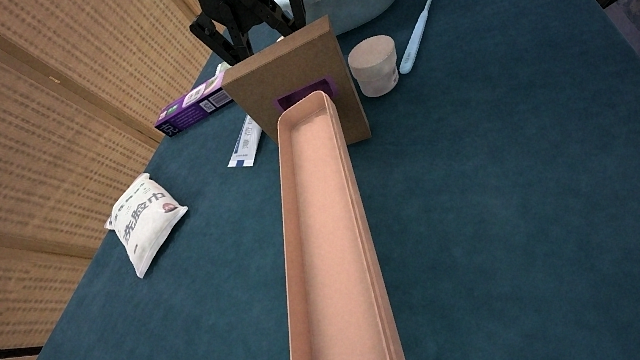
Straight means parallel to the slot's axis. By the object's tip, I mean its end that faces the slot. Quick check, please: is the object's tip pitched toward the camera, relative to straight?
No

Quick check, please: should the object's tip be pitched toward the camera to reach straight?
Yes

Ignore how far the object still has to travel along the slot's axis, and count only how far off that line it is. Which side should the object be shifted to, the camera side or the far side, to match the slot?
The far side, 4.5 mm.

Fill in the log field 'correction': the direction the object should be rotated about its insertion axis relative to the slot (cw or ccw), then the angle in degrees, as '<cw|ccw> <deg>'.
cw 8

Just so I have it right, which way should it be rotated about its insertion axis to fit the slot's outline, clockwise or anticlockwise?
Clockwise

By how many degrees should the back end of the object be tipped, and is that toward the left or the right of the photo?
5°, toward the left.
